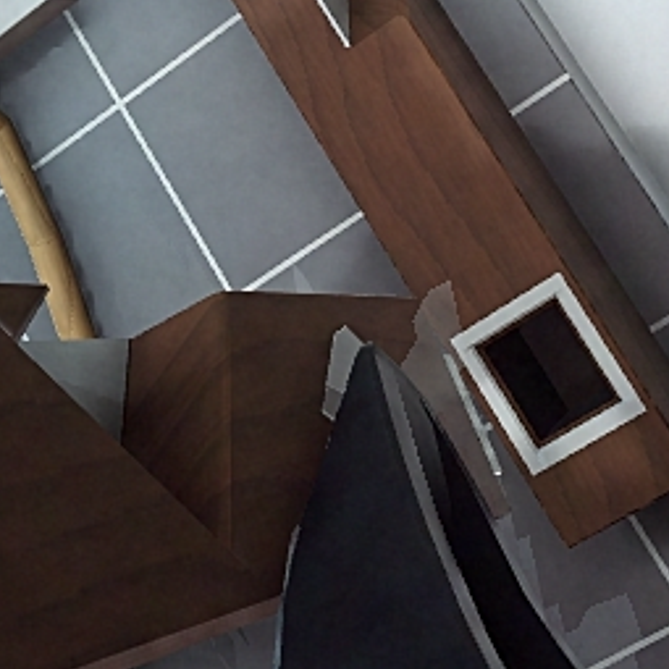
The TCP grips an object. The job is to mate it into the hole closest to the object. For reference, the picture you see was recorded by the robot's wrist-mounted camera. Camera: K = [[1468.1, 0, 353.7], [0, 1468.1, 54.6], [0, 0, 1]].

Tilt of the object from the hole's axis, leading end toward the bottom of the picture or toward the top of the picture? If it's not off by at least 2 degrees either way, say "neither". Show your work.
Leading end at [445, 431]
50 mm back along its center line: [173, 481]
If it were straight, that would be at [229, 613]
The difference has a component of 120.5 px toward the top of the picture
At about 14.94 px/mm, that's 120.5 / 14.94 = 8.1 mm
Its rear end leans asin(8.1 / 50) = 9° that way, so its leading end points toward the bottom of the picture
So: down

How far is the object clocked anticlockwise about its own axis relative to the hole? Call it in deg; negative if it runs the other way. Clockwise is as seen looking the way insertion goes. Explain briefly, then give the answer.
Across its leading end, its midline runs from [423, 380] to [467, 482]
Matched to the hole, that would run from [420, 382] to [471, 480]
So it's rolled about 5° clockwise
So: -5

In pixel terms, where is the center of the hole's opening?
[546, 374]

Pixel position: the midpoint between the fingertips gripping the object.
[291, 423]

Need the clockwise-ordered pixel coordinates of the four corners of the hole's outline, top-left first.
[475, 348], [554, 298], [619, 401], [537, 449]

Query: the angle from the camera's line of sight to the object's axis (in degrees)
22

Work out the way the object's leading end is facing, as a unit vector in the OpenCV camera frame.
[0.42, 0.16, 0.89]

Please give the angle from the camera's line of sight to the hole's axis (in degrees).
18

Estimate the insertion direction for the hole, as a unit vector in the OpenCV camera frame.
[0.34, 0.00, 0.94]

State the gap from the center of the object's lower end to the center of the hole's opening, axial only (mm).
27.7

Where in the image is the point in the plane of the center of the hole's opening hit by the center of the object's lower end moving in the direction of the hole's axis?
[514, 373]
